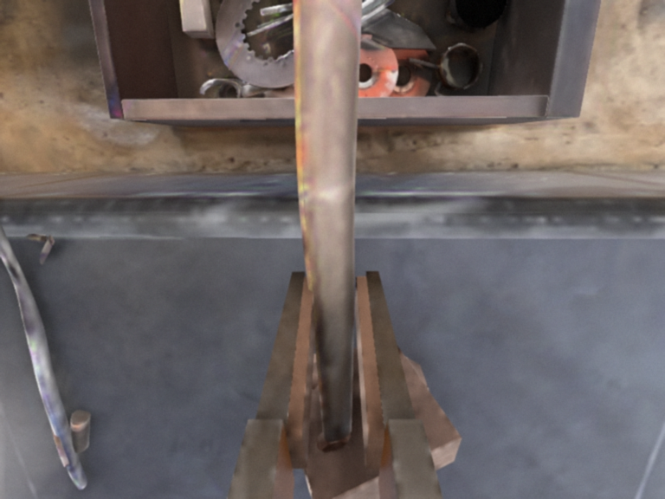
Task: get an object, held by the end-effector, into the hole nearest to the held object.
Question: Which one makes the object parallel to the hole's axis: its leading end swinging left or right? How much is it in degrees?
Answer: right, 3°

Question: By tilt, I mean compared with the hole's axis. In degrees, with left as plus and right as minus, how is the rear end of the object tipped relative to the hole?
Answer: -3°

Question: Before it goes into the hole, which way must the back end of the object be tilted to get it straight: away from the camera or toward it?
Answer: The back end must be tilted 11° toward the camera.

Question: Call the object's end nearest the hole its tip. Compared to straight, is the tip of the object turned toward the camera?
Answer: Yes

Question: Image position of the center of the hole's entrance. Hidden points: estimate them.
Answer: [333, 438]

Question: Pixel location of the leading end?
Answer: [337, 436]

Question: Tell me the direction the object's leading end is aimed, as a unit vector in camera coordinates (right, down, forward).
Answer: [0.02, 0.92, 0.40]

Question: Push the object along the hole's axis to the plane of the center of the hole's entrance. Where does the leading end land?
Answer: [337, 439]
